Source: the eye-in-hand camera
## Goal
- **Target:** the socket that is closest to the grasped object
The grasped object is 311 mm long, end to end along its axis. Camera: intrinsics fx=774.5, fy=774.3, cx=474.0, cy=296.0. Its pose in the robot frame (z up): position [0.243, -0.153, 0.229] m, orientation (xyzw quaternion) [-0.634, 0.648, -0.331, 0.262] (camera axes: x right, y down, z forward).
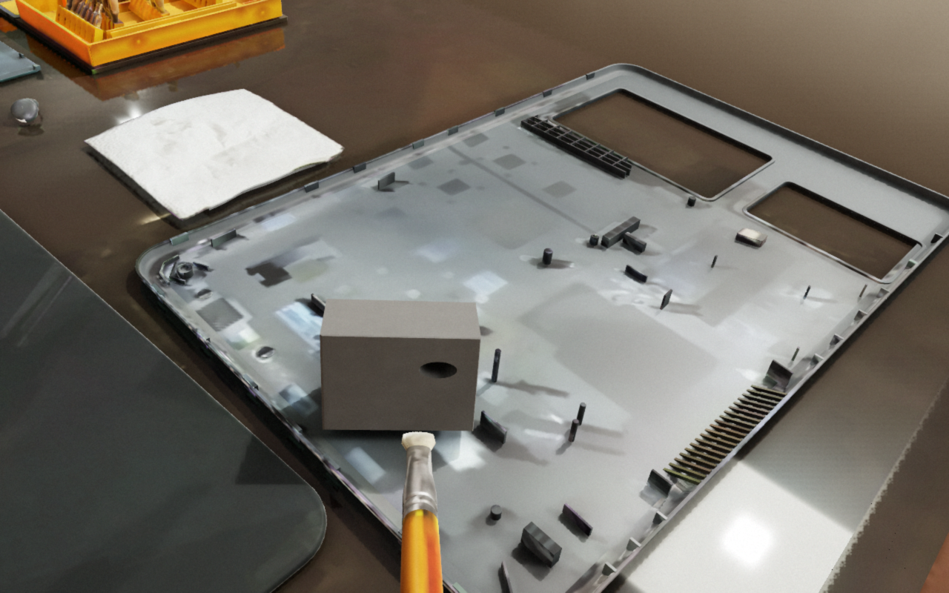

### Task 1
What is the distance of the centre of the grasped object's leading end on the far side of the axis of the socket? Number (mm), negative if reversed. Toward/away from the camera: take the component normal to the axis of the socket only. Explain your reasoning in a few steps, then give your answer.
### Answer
Leading end at (418, 432), socket at (438, 370)
Gap along the axis ≈ 40.3 mm
Pushed straight in, it lands at (417, 358)
Its miss has a component of 12.5 px closer to the camera
Scale that way ≈ 2.44 px/mm
Offset = 12.5 / 2.44 = 5.1 mm
Answer: -5.1
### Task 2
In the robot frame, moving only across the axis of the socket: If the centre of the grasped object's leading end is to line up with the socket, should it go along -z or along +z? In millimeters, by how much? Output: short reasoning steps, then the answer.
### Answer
Move right ≈ 7.0 mm, along [0.01, -1.00, 0.07]
Move farther from the camera ≈ 5.1 mm, along [-0.21, -0.07, -0.98]
z: 7.0 × 0.07 + 5.1 × -0.98 = -4.5 mm
Answer: -z, 4.5 mm
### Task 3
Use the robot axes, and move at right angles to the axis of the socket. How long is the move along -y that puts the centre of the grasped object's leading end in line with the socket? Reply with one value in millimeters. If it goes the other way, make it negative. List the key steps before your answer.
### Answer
Move right ≈ 7.0 mm, along [0.01, -1.00, 0.07]
Move farther from the camera ≈ 5.1 mm, along [-0.21, -0.07, -0.98]
y: 7.0 × -1.0 + 5.1 × -0.07 = -7.4 mm
Answer: 7.4
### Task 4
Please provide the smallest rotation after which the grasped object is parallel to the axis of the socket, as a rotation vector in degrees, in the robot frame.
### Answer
[0, -8, 0]
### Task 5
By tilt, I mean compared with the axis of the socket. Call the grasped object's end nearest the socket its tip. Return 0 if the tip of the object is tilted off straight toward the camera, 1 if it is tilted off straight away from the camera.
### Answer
1
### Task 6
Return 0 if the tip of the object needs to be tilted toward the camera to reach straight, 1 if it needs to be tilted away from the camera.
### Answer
0
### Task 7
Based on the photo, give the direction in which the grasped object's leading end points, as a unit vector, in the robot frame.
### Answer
[0.94, 0.00, -0.35]
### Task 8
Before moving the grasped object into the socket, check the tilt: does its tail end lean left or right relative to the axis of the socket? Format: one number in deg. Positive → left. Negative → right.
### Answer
0
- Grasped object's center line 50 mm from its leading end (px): (420, 539)
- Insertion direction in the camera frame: [-0.07, -0.47, 0.88]
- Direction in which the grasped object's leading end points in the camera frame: [-0.08, -0.34, 0.94]
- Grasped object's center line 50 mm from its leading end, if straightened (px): (420, 563)
